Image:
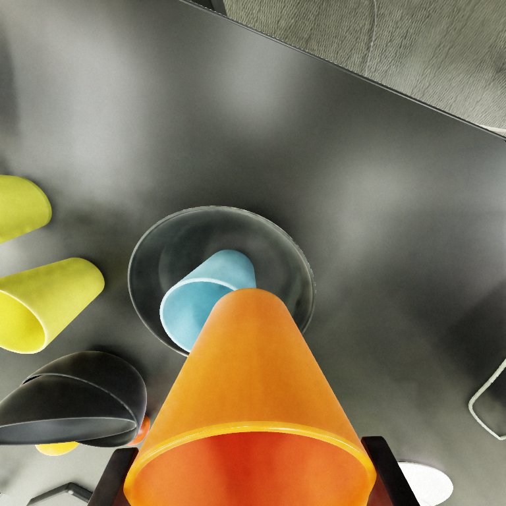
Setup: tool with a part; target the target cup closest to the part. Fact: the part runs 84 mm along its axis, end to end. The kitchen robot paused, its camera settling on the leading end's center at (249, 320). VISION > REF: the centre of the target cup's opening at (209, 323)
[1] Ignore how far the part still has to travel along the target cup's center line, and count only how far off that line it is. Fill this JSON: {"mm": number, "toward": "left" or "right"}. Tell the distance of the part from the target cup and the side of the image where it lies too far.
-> {"mm": 27.9, "toward": "right"}
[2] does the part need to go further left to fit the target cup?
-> yes
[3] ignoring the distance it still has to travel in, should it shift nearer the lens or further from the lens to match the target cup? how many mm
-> further from the lens, 18.6 mm
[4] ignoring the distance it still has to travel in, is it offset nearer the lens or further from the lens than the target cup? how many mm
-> nearer the lens, 18.6 mm
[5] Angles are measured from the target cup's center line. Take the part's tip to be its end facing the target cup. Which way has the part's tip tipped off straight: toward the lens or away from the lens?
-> Away from the lens, by 3°.
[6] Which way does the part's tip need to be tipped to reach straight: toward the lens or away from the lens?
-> Toward the lens, by 3°.
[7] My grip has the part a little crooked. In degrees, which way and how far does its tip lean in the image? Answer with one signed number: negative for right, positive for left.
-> 6°
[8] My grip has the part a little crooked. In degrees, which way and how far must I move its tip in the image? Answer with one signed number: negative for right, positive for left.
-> -6°
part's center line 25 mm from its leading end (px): (250, 349)
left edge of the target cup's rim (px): (162, 310)
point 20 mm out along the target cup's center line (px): (200, 344)
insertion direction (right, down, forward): [0.09, -0.39, 0.92]
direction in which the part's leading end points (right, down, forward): [-0.02, -0.37, 0.93]
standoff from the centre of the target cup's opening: 5.9 mm
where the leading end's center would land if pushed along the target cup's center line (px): (250, 314)
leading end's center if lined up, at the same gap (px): (207, 329)
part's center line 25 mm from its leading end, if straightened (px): (245, 350)
